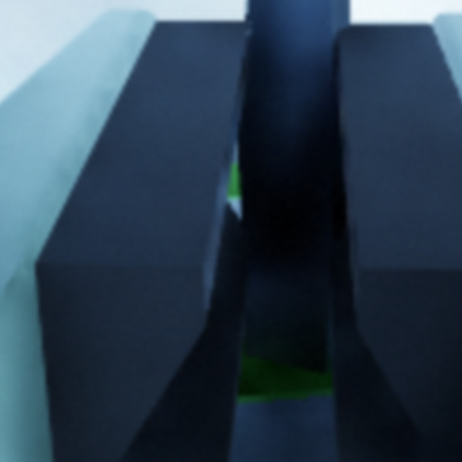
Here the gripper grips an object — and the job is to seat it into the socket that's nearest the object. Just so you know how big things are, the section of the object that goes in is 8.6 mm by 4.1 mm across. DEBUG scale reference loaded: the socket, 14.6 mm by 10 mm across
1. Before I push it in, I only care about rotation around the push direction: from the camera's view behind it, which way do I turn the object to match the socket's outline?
Counterclockwise

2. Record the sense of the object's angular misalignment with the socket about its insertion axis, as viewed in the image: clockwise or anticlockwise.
clockwise

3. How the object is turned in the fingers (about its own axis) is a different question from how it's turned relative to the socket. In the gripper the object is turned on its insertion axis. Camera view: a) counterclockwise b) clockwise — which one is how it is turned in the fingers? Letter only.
b

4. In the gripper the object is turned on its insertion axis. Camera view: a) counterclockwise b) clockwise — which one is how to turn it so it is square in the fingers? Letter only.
a

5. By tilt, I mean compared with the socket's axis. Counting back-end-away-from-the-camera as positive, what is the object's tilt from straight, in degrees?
4.7 degrees
